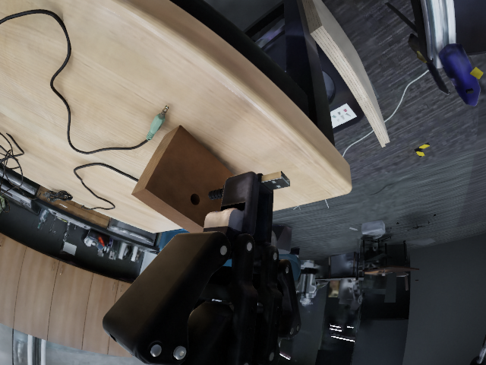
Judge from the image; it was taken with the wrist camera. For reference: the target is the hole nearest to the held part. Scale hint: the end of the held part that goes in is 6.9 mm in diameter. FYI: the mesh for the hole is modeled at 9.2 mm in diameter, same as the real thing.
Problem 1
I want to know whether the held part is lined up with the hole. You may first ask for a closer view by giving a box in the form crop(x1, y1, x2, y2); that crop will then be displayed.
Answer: crop(140, 150, 240, 250)
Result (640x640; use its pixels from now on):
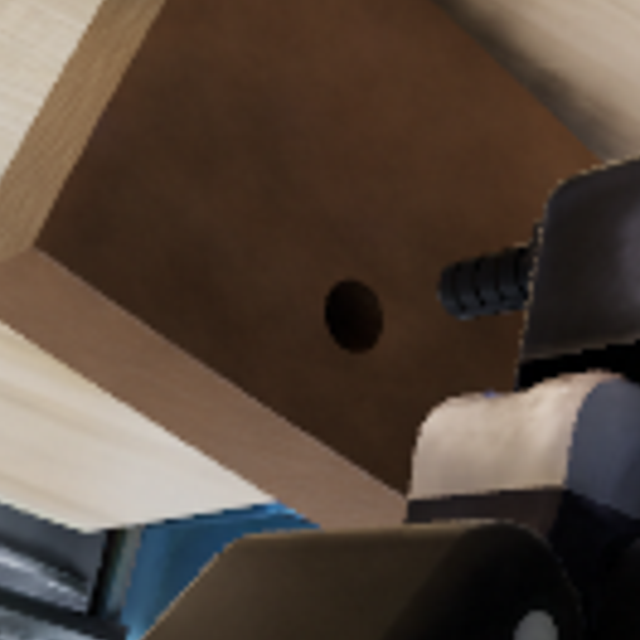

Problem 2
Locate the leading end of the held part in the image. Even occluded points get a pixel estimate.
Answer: [455, 291]

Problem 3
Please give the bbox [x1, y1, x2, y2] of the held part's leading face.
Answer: [435, 263, 474, 320]

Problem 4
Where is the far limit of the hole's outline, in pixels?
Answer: [382, 309]

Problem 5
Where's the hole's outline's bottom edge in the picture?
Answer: [362, 352]

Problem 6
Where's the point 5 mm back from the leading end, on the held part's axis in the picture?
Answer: [489, 284]

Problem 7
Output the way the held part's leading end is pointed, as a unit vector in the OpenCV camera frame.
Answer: [-0.82, 0.20, 0.54]

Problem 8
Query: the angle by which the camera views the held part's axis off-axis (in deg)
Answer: 49°

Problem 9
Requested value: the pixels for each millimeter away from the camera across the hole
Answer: 6.2

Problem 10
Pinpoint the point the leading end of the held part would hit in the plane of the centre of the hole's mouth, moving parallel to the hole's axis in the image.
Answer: [335, 318]

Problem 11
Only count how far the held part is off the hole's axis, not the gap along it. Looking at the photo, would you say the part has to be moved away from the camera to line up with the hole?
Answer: Yes

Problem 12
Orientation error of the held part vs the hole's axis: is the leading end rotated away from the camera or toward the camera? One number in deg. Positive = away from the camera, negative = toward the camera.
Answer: -4

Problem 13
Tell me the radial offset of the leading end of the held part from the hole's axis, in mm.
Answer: 3 mm

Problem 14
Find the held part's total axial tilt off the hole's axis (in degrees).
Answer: 4°
